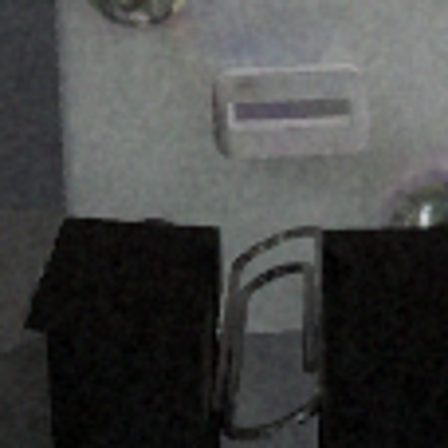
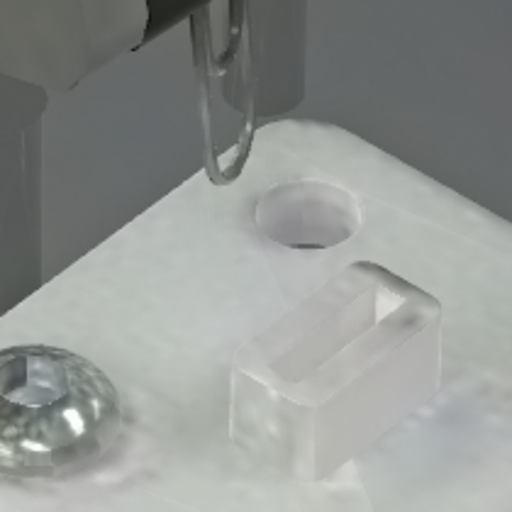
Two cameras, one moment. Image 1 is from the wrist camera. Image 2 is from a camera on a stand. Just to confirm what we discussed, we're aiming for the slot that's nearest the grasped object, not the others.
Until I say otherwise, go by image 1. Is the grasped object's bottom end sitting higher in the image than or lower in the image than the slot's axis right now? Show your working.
Leading end at (279, 236), slot at (290, 114)
Gap along the axis ≈ 5.9 mm
Pushed straight in, it lands at (280, 222)
Its miss has a component of 108.3 px toward the bottom of the picture
Scale that way ≈ 11.94 px/mm
Offset = 108.3 / 11.94 = 9.1 mm
Answer: Lower
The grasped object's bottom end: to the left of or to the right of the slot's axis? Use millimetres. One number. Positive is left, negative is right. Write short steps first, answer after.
Leading end at (279, 236), slot at (290, 114)
Gap along the axis ≈ 5.9 mm
Pushed straight in, it lands at (280, 222)
Its miss has a component of 9.1 px left
Scale that way ≈ 12.44 px/mm
Offset = 9.1 / 12.44 = 0.7 mm
Answer: 0.7
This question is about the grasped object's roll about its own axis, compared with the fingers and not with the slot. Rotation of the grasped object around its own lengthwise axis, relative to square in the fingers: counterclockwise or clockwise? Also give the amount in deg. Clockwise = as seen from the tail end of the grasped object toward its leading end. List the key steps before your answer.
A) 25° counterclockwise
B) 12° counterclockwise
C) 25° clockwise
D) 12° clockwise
Across its leading end, its midline runs from (245, 250) to (314, 222)
Square in the fingers, that would run from (241, 235) to (317, 237)
So it's rolled about 25° counterclockwise
Answer: A
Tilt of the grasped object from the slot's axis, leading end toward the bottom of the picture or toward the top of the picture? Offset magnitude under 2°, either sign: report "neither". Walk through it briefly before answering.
Leading end at (279, 236)
30 mm back along its center line: (268, 400)
If it were straight, that would be at (269, 338)
The difference has a component of 62.6 px toward the bottom of the picture
At about 16.18 px/mm, that's 62.6 / 16.18 = 3.9 mm
Its tail end leans asin(3.9 / 30) = 7° that way, so its leading end points toward the top of the picture
Answer: Up
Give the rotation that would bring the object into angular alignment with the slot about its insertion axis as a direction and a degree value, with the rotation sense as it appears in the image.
clockwise 21 deg
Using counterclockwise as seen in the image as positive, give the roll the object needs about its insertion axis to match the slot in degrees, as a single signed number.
-21
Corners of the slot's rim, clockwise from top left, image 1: (229, 103), (349, 97), (351, 124), (230, 130)
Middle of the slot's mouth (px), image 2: (337, 331)
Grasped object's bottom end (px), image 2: (235, 175)
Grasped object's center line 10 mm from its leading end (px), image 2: (222, 34)
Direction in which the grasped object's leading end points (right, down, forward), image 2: [0.09, 0.79, 0.60]
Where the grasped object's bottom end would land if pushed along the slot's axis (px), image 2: (233, 252)
